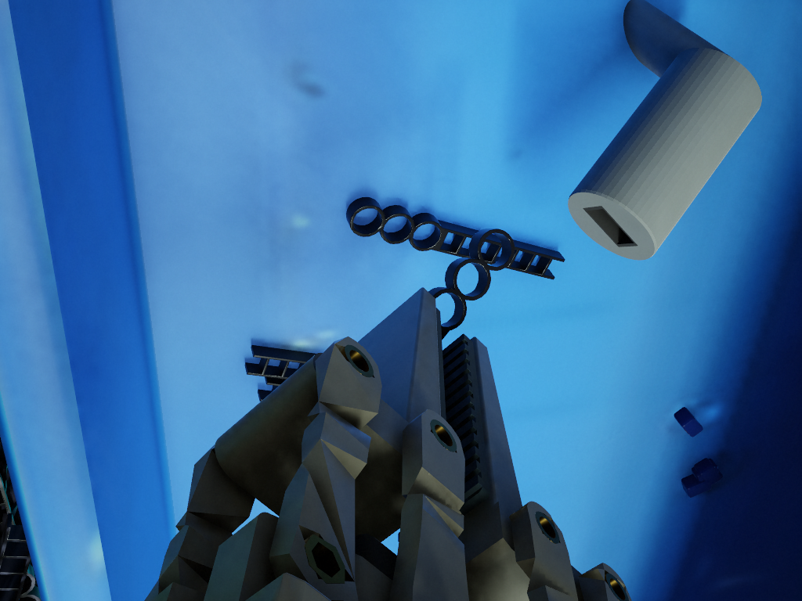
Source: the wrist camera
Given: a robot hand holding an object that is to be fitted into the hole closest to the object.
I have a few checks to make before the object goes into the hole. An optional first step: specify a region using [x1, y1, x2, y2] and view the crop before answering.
[390, 70, 700, 380]
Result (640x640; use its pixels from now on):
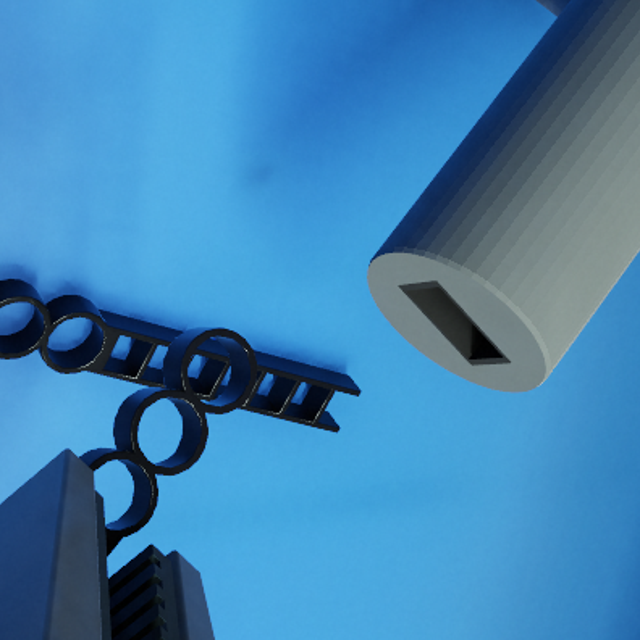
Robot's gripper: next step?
Tilt the object's tail end 4 degrees to the near side, pivoting on its leading end. Move the object 18.2 mm right and 12.5 mm to the near side. Then guide it straight in.
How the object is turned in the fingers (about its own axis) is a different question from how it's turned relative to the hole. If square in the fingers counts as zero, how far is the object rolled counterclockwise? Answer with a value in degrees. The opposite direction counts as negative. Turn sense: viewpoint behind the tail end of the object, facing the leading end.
-1
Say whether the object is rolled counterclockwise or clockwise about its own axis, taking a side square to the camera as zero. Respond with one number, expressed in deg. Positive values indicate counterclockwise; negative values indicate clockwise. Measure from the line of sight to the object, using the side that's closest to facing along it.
-23
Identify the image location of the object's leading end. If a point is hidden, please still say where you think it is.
(236, 338)
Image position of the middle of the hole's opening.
(454, 324)
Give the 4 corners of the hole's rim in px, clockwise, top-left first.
(405, 290), (439, 286), (503, 357), (468, 359)
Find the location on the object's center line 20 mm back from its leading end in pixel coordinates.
(127, 471)
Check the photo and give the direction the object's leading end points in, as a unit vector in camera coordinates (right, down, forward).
[0.63, -0.76, 0.17]
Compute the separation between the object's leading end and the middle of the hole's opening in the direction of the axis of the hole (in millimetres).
11.4 mm
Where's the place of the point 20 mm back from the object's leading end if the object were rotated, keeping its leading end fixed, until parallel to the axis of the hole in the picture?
(132, 471)
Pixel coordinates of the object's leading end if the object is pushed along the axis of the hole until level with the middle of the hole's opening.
(293, 264)
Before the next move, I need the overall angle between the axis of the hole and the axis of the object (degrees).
4 degrees
